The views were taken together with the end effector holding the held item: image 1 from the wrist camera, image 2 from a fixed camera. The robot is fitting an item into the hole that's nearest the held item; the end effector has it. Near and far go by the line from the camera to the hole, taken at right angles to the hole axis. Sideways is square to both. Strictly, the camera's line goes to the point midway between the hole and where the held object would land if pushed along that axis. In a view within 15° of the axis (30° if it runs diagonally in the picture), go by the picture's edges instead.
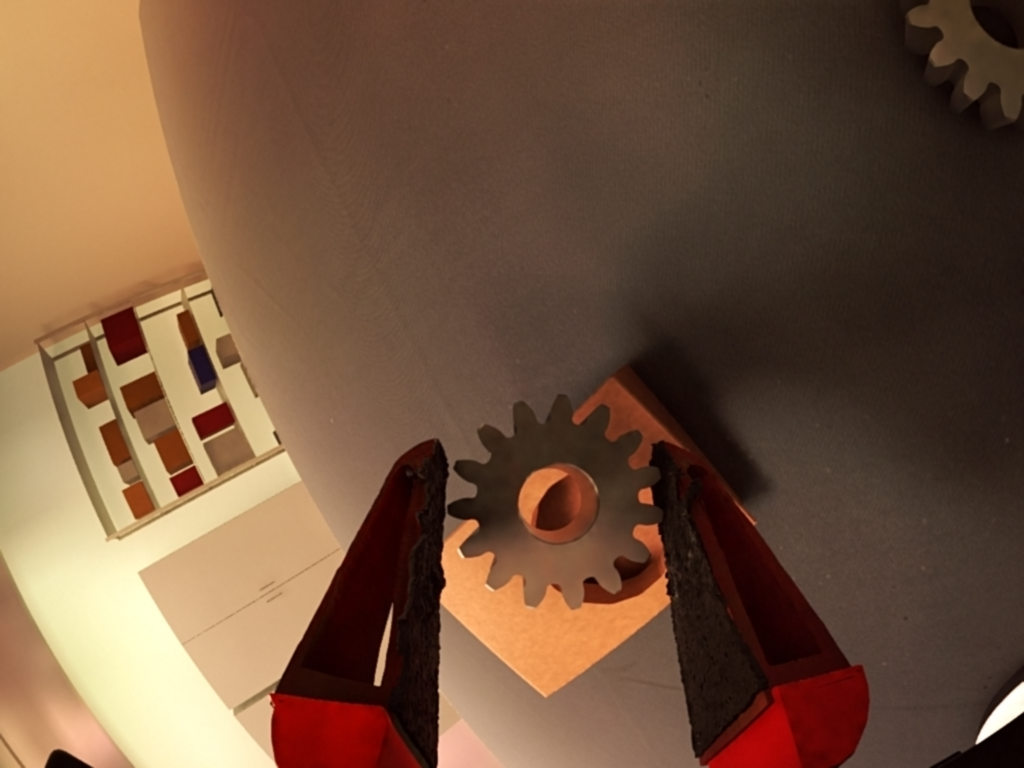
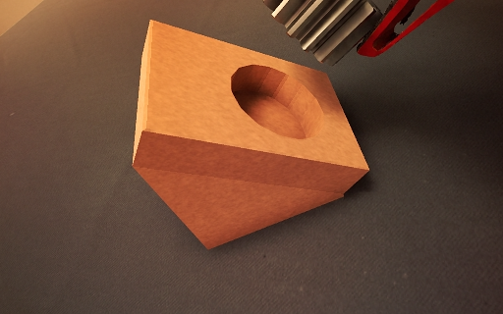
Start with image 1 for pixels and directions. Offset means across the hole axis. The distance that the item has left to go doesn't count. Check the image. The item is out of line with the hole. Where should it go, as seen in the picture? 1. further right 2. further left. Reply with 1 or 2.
1

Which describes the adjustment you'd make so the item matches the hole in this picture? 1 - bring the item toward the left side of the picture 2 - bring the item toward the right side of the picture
2

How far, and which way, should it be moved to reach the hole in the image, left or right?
16 mm right

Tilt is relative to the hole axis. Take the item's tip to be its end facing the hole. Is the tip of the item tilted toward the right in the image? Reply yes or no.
no

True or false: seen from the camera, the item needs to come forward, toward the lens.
False

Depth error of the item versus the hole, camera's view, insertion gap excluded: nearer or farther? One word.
nearer

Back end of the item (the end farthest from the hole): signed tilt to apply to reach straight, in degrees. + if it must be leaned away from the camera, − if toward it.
14°

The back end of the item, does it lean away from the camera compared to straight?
No
